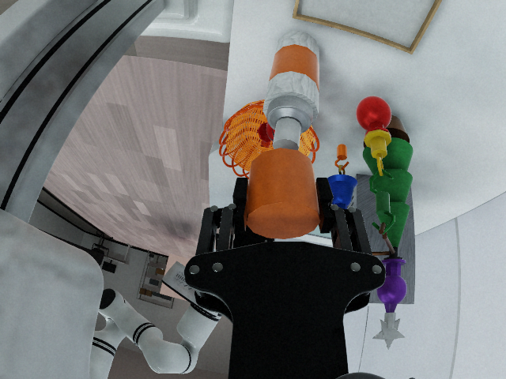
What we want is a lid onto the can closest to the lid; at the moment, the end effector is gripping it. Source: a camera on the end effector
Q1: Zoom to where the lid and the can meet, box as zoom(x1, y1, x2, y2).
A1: zoom(210, 130, 370, 290)
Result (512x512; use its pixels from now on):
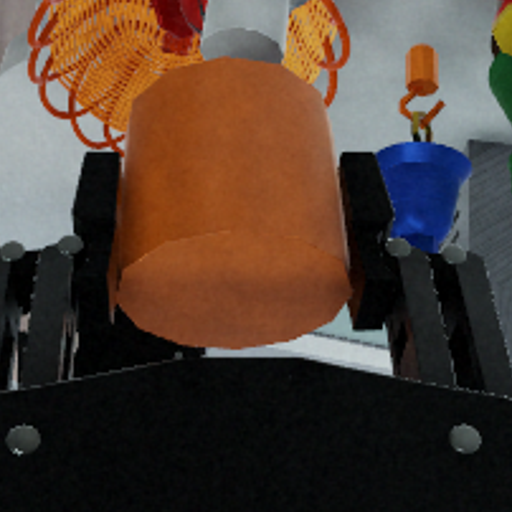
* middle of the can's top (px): (241, 54)
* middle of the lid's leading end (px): (228, 130)
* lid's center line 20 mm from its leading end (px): (231, 208)
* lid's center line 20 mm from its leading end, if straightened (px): (216, 217)
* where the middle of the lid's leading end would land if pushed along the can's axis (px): (238, 63)
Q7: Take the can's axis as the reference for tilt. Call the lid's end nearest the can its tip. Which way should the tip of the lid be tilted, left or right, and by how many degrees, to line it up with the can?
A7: Right, 8 degrees
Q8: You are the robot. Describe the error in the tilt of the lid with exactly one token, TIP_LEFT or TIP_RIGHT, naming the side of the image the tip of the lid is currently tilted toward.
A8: TIP_LEFT
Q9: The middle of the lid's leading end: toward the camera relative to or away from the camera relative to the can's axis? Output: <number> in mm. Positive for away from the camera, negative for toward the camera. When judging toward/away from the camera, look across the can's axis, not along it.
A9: 3.5
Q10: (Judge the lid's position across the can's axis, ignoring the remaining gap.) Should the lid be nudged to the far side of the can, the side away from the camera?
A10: No
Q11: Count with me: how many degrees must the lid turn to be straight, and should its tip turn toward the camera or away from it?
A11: 11 degrees, toward the camera.
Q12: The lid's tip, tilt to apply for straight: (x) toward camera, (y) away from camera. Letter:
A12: x
